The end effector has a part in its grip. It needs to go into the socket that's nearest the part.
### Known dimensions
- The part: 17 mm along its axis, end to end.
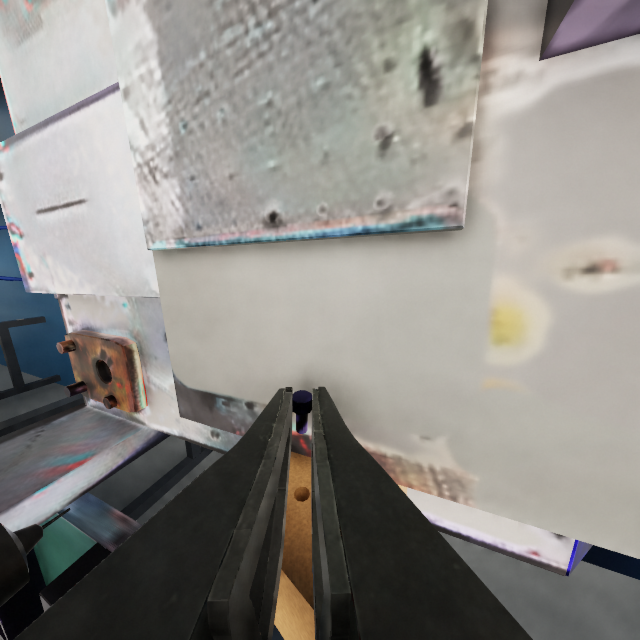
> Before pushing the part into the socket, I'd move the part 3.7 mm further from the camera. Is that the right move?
No. That move goes the wrong way. Swing the part's back end 4.7 deg further from the camera, pivoting on its leading end. Move the part 3.7 mm nearer to the camera. Then slide it straight in.
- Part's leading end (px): (301, 430)
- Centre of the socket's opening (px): (301, 493)
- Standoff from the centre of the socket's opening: 28.4 mm
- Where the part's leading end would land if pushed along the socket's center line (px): (302, 486)
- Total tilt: 4.7 deg
